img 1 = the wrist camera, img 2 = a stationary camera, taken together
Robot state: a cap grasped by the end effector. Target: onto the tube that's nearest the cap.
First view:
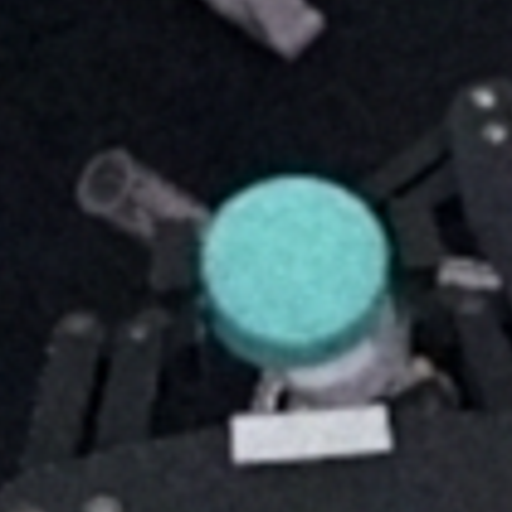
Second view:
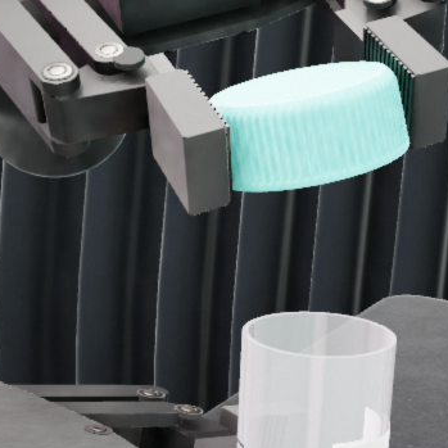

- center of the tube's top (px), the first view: [318, 327]
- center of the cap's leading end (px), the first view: [293, 284]
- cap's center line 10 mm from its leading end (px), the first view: [294, 265]
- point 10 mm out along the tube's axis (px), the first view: [307, 312]
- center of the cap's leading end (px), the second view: [312, 161]
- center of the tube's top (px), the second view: [319, 333]
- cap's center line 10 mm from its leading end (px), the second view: [302, 105]
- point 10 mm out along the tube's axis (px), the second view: [322, 279]
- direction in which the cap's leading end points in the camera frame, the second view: [0.18, 0.92, 0.35]
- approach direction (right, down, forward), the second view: [-0.06, 0.96, 0.29]
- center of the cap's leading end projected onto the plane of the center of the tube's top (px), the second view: [303, 330]
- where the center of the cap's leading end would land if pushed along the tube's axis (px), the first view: [330, 334]
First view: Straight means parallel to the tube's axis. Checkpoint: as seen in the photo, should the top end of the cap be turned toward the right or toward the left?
left
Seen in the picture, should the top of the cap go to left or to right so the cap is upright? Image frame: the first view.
left
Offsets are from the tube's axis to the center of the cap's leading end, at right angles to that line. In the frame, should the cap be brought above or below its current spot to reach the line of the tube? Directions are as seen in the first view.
Above
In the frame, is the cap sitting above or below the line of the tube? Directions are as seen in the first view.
Below
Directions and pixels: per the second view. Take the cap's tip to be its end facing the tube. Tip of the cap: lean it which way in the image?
Left
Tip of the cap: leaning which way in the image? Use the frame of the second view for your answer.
Right
